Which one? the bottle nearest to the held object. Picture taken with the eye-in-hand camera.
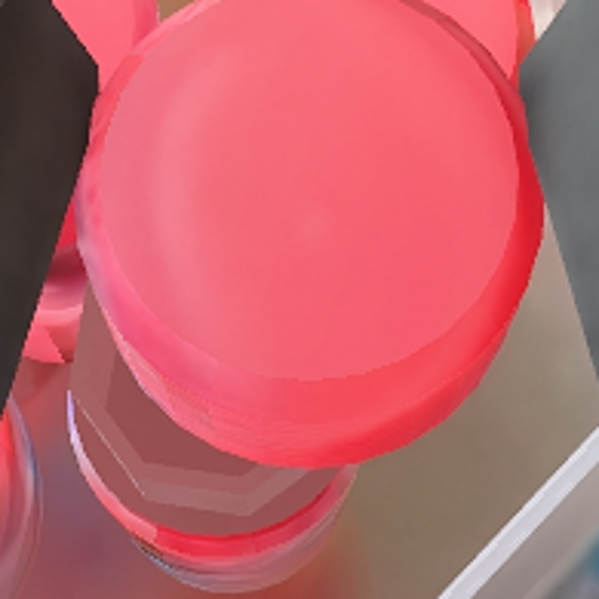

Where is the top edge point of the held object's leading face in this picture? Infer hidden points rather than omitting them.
[307, 68]
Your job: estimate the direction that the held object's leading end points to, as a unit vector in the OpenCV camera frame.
[0.02, 0.24, 0.97]
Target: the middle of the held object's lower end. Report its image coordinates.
[308, 263]
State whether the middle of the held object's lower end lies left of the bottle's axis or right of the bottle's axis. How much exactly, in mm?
7.4 mm right
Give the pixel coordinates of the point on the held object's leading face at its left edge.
[100, 264]
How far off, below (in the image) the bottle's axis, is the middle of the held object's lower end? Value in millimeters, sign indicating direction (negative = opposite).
-2.1
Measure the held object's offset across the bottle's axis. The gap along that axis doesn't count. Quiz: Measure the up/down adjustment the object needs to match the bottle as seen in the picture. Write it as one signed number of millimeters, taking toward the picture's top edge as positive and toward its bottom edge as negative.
-2.1 mm
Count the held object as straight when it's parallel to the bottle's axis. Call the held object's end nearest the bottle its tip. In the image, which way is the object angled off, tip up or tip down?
Tip down
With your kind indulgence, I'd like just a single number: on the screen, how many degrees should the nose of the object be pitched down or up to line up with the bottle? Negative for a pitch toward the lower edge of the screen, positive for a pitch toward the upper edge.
+3°
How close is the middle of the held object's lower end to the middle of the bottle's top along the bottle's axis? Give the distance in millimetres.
Can't tell exactly from nearly end-on: roughly 14 to 31 mm. A look from the side would help.
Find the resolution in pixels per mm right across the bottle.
12.3
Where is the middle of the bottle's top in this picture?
[211, 353]
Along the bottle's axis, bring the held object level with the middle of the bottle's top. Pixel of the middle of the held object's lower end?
[302, 328]
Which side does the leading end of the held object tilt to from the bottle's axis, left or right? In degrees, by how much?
1 deg right
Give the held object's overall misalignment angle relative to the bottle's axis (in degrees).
3
